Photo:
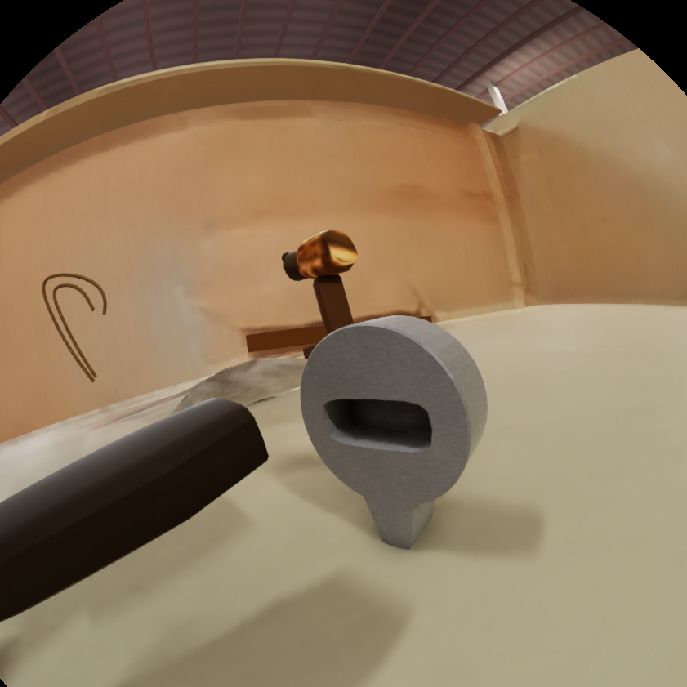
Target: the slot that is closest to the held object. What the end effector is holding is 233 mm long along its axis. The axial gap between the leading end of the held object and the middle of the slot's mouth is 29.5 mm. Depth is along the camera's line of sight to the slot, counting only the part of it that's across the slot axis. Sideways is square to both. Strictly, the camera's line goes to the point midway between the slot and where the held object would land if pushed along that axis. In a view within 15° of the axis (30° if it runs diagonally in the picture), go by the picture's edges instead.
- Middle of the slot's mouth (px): [371, 424]
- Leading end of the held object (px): [235, 426]
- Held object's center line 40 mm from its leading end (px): [83, 508]
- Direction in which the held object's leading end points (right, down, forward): [0.66, -0.38, 0.65]
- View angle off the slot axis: 41°
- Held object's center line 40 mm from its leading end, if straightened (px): [76, 502]
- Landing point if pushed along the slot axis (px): [318, 388]
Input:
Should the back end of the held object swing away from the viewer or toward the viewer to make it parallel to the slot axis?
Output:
Toward
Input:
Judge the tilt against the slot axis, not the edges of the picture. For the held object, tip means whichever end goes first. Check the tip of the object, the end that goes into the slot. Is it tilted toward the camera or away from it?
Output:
Toward the camera
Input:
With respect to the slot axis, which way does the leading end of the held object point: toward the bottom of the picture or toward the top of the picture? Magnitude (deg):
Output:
Up, 1°
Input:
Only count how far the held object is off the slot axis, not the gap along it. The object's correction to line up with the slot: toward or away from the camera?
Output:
Toward
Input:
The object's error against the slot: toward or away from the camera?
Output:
Away
